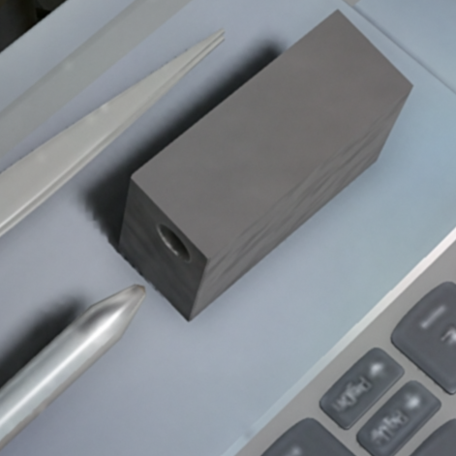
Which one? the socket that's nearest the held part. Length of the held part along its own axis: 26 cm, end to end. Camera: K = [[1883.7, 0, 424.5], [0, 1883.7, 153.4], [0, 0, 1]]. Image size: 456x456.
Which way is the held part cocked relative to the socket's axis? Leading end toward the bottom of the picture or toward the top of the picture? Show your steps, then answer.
Leading end at [144, 286]
30 mm back along its center line: [13, 407]
If it were straight, that would be at [9, 399]
The difference has a component of 8.4 px toward the bottom of the picture
At about 5.95 px/mm, that's 8.4 / 5.95 = 1.4 mm
Its tail end leans asin(1.4 / 30) = 3° that way, so its leading end points toward the top of the picture
Answer: up
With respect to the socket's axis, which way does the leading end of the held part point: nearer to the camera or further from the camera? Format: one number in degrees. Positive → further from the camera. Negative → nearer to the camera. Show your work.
If it were straight, the held part would be seen about 75° from end-on
It's seen about 86° from end-on
Its tail end leans 86 - 75 = 11° further from the camera, so its leading end points nearer to the camera
Answer: -11
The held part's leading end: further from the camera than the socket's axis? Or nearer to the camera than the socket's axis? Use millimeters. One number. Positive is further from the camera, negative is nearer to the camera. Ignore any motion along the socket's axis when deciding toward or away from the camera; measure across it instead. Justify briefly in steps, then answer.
Leading end at [144, 286], socket at [173, 242]
Gap along the axis ≈ 11.8 mm
Pushed straight in, it lands at [195, 243]
Its miss has a component of 15.8 px nearer to the camera
Scale that way ≈ 1.61 px/mm
Offset = 15.8 / 1.61 = 9.8 mm
Answer: -9.8
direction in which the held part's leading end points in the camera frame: [0.71, -0.67, 0.23]
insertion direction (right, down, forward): [0.69, -0.60, 0.40]
